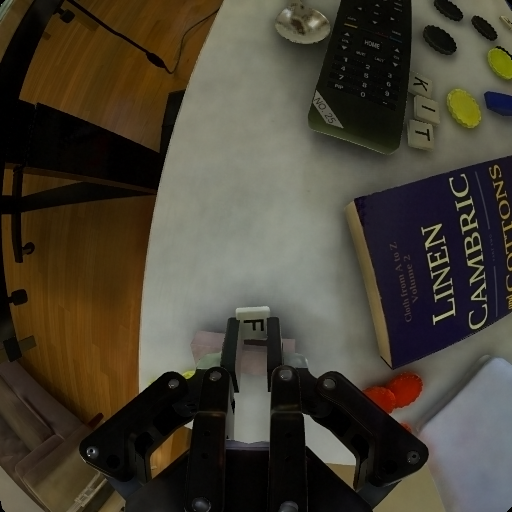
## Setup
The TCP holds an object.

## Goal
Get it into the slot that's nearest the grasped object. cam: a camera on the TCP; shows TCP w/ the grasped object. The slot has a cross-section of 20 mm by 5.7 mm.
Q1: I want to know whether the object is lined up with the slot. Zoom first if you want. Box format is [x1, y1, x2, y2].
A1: [220, 290, 320, 390]
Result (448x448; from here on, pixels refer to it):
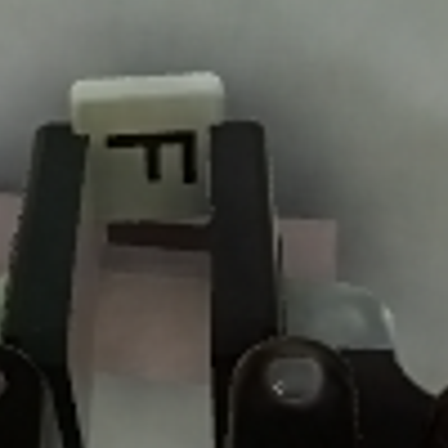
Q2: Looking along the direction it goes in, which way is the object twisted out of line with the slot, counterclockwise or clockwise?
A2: It's twisted 14° counterclockwise out of line.
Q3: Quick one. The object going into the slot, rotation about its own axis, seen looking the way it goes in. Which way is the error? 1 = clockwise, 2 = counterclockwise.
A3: 2
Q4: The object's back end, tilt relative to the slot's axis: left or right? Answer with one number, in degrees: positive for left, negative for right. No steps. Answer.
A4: -1
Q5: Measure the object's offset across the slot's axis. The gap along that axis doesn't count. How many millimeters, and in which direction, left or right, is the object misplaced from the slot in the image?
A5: 2.4 mm, left
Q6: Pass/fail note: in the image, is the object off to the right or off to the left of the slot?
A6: Off to the left
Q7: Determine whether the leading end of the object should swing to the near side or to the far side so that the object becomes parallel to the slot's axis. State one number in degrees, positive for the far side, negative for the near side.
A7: 8
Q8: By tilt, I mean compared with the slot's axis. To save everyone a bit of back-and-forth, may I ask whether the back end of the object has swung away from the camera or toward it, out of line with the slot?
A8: Away
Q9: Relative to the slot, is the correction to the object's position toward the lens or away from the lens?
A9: Away from the lens
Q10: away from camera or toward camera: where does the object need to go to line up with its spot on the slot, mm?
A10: away from camera, 5.9 mm
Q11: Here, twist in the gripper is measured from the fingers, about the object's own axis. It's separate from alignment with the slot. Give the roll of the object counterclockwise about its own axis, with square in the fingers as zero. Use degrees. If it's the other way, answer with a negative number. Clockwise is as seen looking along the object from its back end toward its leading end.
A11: 6
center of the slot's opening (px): (170, 236)
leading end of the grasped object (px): (151, 213)
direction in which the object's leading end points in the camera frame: [0.03, 0.97, 0.23]
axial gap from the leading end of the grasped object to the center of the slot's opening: 9.4 mm
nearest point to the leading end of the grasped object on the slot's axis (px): (168, 185)
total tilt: 8°
